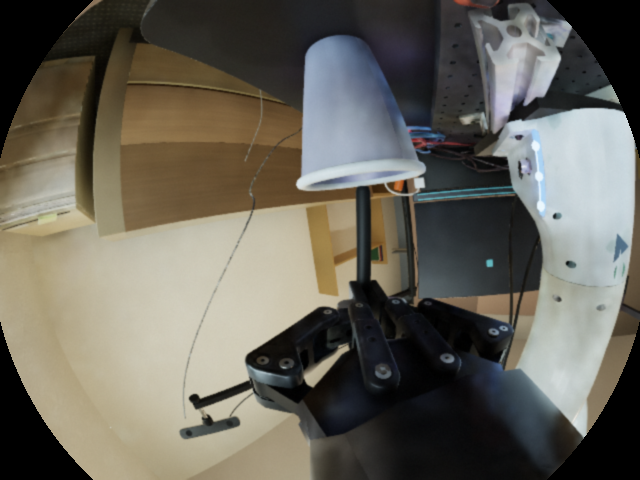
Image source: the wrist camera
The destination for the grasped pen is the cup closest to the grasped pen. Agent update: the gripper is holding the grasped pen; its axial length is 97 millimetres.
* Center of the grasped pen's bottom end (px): (362, 186)
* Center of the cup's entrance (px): (361, 181)
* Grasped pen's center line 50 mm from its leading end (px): (363, 255)
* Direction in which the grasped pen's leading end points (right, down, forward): [-0.02, -1.00, -0.08]
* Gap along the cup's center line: 3.2 mm
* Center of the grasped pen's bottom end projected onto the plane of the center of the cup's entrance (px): (362, 182)
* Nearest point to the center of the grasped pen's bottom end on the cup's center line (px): (362, 185)

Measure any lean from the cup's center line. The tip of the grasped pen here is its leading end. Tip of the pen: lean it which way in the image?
Left

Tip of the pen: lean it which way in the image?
Left

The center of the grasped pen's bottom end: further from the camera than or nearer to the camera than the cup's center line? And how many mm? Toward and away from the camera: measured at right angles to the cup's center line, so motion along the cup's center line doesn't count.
Can't tell exactly from this view: probably between 14.0 mm nearer and 15.0 mm further. I'd look again from closer, or from another side.

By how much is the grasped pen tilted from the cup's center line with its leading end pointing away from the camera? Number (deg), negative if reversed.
4
